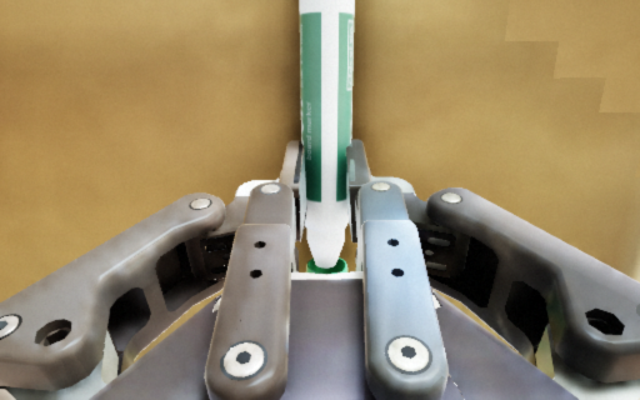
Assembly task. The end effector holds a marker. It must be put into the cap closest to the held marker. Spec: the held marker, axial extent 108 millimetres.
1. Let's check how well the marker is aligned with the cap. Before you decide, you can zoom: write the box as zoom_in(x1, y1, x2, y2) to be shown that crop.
zoom_in(260, 160, 400, 300)
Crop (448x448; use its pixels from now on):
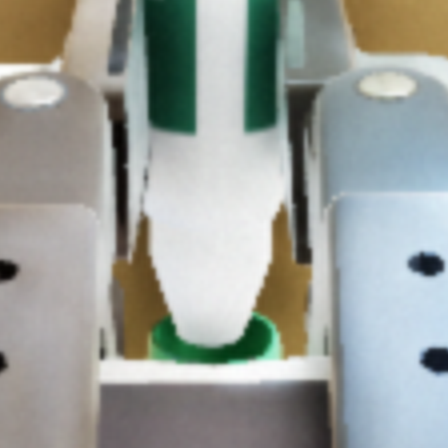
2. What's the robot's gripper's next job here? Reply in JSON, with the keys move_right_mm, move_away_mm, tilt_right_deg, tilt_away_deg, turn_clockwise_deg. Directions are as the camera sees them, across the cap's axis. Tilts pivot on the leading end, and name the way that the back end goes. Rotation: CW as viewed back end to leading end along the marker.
{"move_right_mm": 0.5, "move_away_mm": -0.3, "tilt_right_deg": 0, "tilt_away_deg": -1, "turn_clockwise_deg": 0}
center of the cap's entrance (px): [214, 334]
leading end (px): [210, 331]
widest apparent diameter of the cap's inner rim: 118 px
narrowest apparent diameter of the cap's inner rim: 55 px
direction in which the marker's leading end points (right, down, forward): [0.00, 0.95, 0.31]
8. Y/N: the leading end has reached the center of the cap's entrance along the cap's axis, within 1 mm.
yes
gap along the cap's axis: 0.3 mm
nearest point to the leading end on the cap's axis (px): [214, 332]
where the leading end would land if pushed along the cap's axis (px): [210, 333]
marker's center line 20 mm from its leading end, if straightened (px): [211, 179]
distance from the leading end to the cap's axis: 0.5 mm
